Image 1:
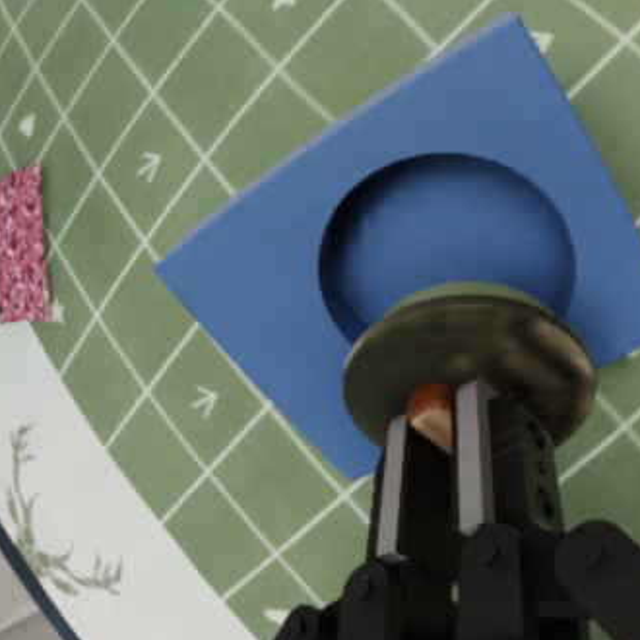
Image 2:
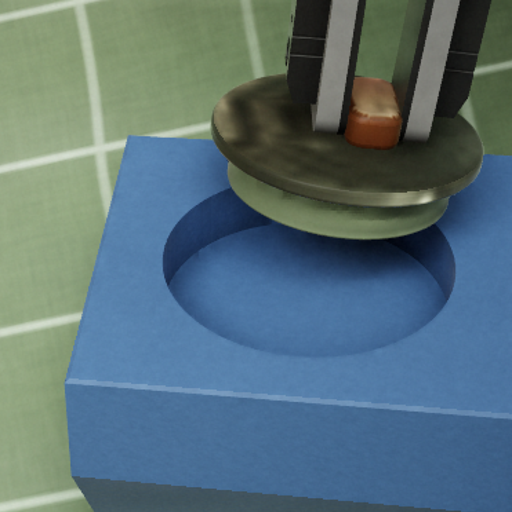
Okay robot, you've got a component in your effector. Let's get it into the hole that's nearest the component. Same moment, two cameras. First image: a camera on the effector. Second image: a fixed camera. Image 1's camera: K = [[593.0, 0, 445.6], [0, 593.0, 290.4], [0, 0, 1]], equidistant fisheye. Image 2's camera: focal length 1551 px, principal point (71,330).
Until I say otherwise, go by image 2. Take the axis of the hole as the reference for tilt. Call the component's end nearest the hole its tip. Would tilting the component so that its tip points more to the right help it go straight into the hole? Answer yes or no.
yes

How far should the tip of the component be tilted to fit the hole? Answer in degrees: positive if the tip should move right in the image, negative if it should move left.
+5°

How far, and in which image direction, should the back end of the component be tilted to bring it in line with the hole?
5° to the left

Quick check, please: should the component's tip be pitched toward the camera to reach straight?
No

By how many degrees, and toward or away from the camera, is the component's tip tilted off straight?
9 degrees, toward the camera.

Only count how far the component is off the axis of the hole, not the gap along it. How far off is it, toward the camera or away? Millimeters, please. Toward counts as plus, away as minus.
-18.4 mm

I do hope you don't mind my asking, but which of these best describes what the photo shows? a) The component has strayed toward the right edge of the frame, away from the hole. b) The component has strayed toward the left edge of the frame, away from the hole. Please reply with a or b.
a

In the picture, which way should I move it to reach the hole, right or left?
left

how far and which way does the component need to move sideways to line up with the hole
5.2 mm left
